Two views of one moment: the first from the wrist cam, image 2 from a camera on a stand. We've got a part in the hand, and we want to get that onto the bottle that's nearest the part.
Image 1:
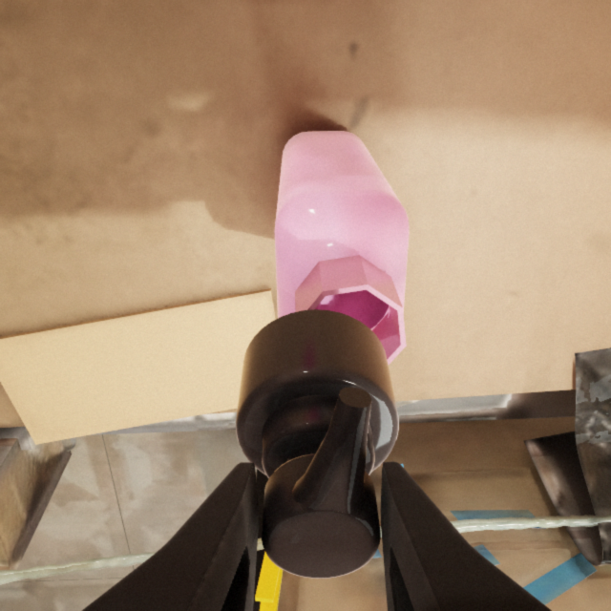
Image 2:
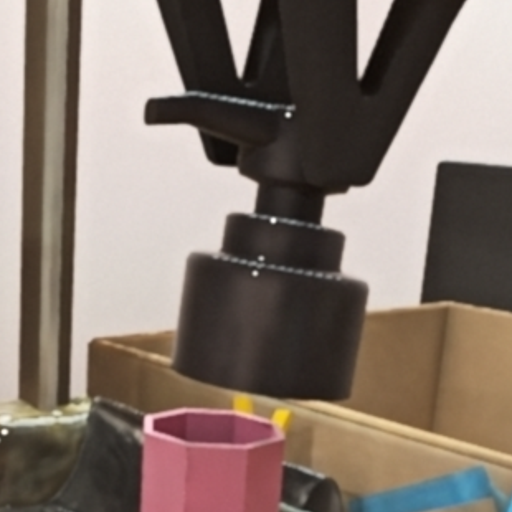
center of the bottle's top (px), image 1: (351,335)
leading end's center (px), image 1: (315,369)
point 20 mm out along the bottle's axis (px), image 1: (359,378)
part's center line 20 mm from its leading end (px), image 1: (317,428)
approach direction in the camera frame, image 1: [-0.02, -0.46, 0.89]
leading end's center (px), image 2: (261,380)
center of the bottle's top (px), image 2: (214,427)
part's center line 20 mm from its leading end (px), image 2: (278,276)
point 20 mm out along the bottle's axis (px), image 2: (220,328)
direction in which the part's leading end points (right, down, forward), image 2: [-0.17, 0.95, 0.25]
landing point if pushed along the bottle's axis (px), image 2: (257,437)
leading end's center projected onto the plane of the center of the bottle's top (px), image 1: (313,345)
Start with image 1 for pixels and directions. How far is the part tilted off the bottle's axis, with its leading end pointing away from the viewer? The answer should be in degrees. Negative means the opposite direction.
-5
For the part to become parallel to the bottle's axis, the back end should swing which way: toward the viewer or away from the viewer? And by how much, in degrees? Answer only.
5° toward
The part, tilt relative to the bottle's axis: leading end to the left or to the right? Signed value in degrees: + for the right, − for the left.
+2
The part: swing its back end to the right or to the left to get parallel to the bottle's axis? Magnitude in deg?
2° right
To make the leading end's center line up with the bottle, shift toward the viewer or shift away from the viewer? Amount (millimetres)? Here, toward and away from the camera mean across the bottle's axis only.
1.6 mm toward
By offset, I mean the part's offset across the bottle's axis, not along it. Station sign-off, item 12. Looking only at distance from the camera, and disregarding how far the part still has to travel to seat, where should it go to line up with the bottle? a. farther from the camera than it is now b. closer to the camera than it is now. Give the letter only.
b
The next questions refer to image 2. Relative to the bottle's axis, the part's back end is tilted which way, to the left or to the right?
right
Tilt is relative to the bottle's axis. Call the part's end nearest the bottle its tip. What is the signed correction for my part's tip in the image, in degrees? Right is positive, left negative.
5°
